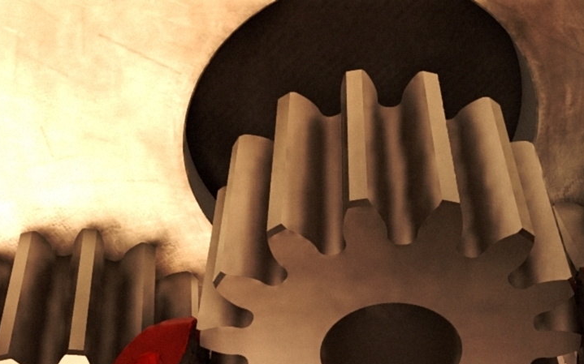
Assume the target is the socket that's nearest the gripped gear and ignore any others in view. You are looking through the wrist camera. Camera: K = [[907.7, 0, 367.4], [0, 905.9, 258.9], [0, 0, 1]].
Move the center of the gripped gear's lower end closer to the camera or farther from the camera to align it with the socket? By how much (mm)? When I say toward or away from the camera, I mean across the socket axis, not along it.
closer, 0.5 mm
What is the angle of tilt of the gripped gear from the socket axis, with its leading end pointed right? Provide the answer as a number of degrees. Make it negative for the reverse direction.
7
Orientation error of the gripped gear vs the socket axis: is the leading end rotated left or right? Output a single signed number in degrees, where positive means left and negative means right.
-7
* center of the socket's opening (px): (365, 147)
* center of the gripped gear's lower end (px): (381, 210)
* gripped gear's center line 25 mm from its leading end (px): (390, 349)
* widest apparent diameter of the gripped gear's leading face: 326 px
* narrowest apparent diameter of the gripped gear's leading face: 256 px
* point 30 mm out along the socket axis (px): (405, 283)
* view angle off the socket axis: 34 degrees
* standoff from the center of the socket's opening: 14.7 mm
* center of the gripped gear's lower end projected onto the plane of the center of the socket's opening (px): (364, 150)
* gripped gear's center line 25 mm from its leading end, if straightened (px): (420, 344)
